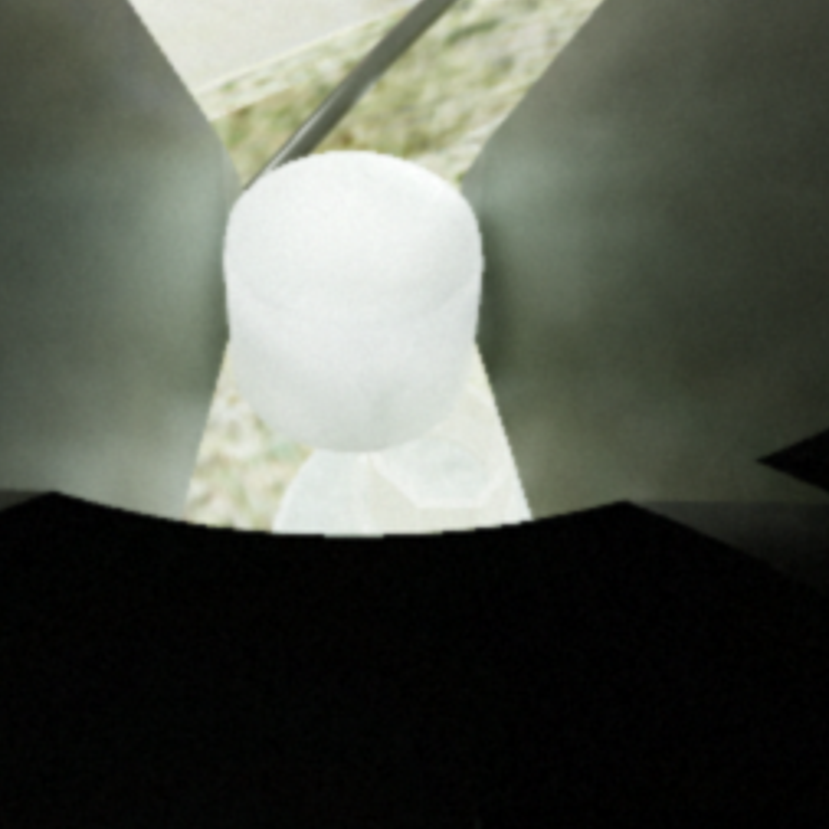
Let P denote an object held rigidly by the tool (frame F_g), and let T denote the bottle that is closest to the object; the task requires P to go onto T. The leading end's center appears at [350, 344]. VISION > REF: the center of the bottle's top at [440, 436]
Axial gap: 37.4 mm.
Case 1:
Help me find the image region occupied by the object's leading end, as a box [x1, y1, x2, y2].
[230, 258, 472, 454]
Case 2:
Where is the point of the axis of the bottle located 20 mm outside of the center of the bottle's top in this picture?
[450, 359]
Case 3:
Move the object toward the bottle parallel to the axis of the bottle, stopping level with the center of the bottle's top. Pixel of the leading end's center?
[348, 502]
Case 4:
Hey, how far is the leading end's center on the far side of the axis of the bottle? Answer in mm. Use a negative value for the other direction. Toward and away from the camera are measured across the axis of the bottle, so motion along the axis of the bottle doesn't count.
-12
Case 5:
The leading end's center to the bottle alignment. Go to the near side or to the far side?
Far side
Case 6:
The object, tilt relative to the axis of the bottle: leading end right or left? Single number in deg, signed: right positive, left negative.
0
